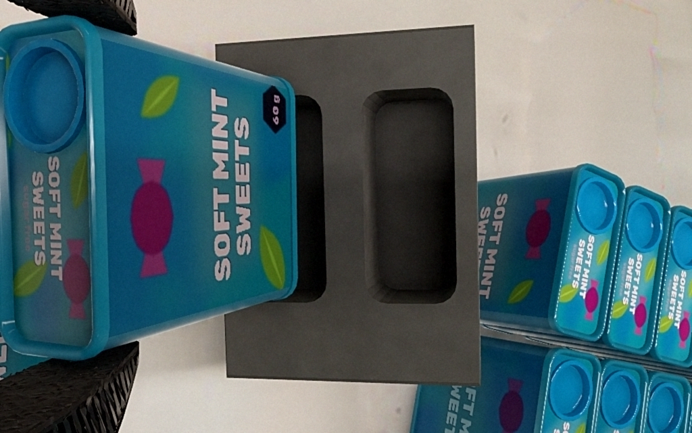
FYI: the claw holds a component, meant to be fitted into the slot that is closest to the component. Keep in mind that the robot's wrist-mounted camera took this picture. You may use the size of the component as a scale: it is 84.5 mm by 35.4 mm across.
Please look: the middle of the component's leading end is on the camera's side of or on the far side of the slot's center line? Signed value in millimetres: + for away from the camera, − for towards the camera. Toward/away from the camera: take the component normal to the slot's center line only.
4
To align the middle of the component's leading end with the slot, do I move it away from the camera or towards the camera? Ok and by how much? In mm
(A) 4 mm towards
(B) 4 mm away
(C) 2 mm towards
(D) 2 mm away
A
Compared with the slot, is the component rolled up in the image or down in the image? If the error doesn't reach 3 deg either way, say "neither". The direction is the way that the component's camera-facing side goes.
neither
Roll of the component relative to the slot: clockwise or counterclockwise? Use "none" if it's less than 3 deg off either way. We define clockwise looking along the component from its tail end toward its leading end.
none
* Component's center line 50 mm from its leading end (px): x=171, y=189
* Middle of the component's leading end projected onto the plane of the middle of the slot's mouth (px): x=272, y=188
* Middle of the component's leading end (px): x=256, y=189
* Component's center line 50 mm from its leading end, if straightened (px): x=202, y=190
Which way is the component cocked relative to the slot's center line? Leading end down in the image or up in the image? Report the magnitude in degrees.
Down, 0.7 deg
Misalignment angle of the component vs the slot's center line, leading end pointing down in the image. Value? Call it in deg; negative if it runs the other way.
0.7
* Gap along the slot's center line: 20 mm
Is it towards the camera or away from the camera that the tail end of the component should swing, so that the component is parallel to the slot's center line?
Towards
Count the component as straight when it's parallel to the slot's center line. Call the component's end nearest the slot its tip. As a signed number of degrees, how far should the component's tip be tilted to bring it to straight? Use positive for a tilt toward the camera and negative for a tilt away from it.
-13.0°
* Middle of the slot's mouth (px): x=281, y=200
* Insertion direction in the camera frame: [0.20, -0.05, 0.98]
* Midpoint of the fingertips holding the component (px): x=146, y=189
